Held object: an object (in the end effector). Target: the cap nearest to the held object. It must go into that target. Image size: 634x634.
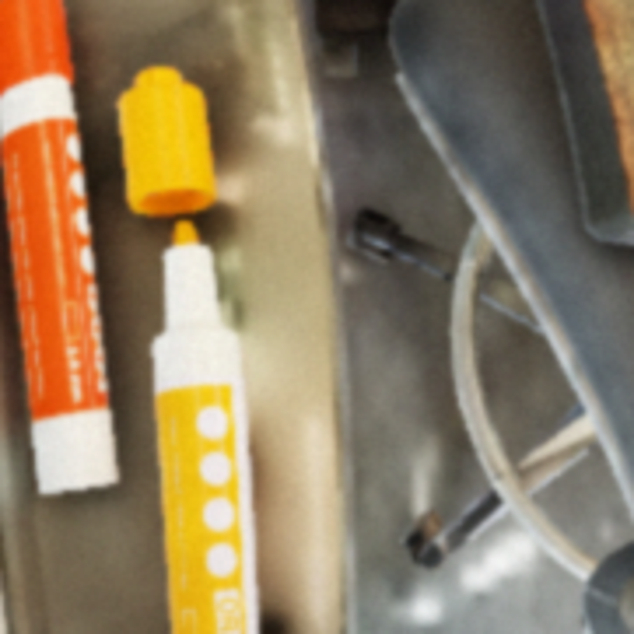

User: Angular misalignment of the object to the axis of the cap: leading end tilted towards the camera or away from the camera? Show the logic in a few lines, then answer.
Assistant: If it were straight, the object would be seen about 73° from end-on
It's seen about 69° from end-on
Its rear end leans 73 - 69 = 4° towards the camera, so its leading end points away from the camera
Final answer: away
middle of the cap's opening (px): [173, 202]
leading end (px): [184, 222]
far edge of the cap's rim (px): [174, 211]
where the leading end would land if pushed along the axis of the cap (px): [181, 196]
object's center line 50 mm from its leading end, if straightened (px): [209, 463]
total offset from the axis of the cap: 3.6 mm
